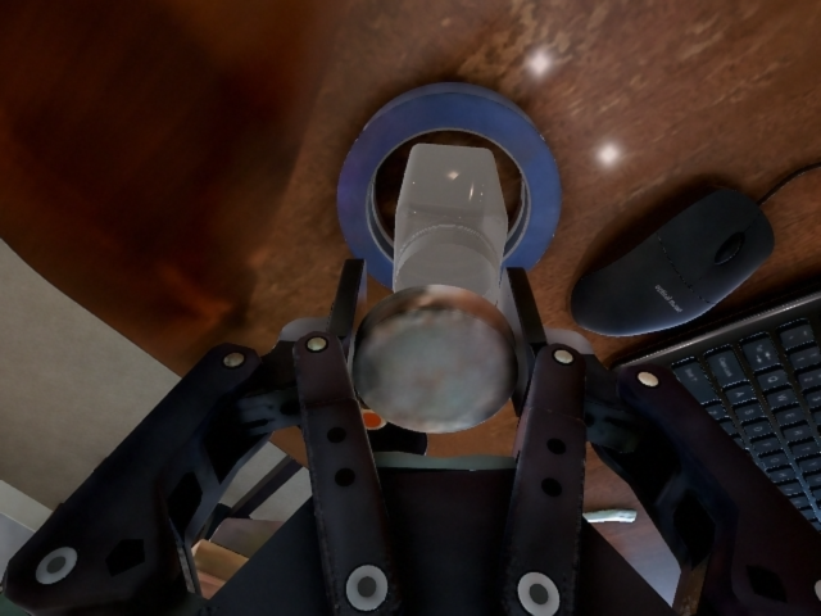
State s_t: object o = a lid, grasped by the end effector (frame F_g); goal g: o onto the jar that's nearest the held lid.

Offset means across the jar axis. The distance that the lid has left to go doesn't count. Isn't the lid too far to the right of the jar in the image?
No

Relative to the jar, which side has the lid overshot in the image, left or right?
Left

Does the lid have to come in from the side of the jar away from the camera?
No

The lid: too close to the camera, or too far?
Too close

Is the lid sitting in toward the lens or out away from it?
in
